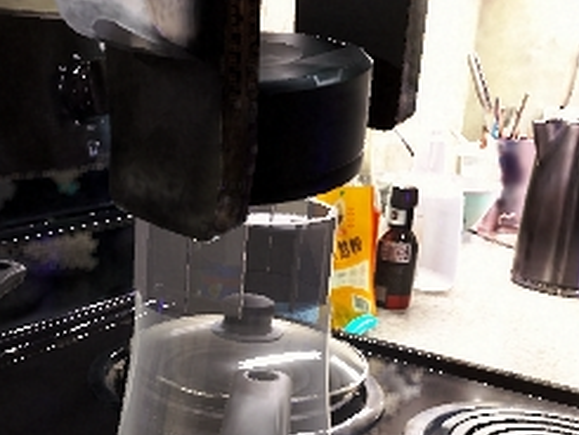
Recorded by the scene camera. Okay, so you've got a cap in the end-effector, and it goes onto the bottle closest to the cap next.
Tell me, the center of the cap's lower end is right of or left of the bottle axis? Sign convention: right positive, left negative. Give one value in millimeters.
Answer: 0.2
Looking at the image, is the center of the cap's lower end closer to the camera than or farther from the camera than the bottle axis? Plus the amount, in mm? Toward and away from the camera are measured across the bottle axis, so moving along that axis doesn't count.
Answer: Can't tell exactly from this view: probably between 8.0 mm closer and 2.0 mm farther. I'd look again from closer, or from another side.
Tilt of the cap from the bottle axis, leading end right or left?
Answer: Right
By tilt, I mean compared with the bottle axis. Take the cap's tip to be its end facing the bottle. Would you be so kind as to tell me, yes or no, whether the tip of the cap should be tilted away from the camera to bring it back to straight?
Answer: No
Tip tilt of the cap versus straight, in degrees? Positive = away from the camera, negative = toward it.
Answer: +13°
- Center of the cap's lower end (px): [240, 168]
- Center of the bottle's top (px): [237, 204]
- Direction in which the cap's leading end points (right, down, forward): [0.05, 0.88, 0.46]
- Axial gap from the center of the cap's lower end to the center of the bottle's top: 6.2 mm
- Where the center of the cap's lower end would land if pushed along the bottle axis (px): [238, 204]
